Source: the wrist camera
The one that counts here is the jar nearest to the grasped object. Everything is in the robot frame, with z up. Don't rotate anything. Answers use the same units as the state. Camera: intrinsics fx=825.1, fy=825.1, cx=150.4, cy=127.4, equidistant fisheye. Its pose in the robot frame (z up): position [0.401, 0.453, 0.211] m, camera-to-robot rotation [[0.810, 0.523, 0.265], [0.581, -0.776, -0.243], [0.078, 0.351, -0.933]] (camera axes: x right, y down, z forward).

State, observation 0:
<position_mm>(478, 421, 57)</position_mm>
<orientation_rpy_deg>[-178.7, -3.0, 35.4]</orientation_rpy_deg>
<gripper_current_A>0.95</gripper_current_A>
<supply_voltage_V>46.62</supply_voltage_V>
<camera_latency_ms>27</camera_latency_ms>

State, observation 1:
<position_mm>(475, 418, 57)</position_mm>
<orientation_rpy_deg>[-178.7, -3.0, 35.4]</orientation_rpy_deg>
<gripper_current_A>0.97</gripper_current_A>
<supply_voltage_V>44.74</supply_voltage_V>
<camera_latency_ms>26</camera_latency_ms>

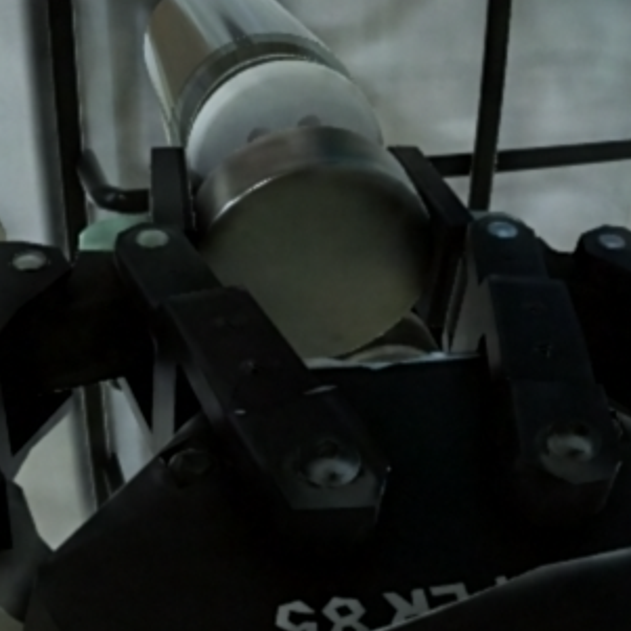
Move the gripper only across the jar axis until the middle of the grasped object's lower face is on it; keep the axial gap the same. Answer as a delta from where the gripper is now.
(-5, 7, 0)
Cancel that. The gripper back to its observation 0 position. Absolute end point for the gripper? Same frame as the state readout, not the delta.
(478, 421, 57)
